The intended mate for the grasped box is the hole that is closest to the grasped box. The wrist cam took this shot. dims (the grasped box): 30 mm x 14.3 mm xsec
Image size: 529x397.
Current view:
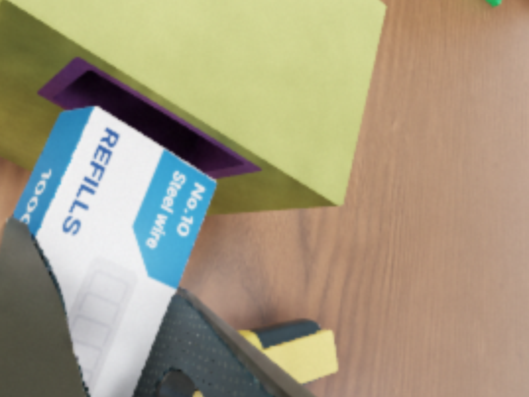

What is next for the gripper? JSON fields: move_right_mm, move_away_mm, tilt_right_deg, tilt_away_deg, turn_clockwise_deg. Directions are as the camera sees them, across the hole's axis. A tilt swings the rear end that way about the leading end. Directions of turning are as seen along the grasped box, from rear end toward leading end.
{"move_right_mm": -0.1, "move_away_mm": 0.3, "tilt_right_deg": 2, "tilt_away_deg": -6, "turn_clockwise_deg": -8}
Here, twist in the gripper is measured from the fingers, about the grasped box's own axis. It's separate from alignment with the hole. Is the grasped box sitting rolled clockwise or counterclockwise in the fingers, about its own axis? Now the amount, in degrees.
clockwise, 9.1 deg
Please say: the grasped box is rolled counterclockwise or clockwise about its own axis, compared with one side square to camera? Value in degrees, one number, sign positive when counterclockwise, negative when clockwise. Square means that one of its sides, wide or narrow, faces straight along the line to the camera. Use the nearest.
-30.6
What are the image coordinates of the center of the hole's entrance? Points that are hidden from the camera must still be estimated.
(146, 130)
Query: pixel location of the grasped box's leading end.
(140, 146)
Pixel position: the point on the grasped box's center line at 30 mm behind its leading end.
(76, 298)
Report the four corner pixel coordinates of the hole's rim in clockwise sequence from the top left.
(51, 98), (90, 68), (247, 163), (188, 175)
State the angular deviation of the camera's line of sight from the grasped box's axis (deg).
74.9 deg
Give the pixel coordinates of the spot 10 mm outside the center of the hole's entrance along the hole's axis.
(128, 176)
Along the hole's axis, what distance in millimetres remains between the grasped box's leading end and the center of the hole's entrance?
3.7 mm
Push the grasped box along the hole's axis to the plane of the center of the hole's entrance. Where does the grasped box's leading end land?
(147, 129)
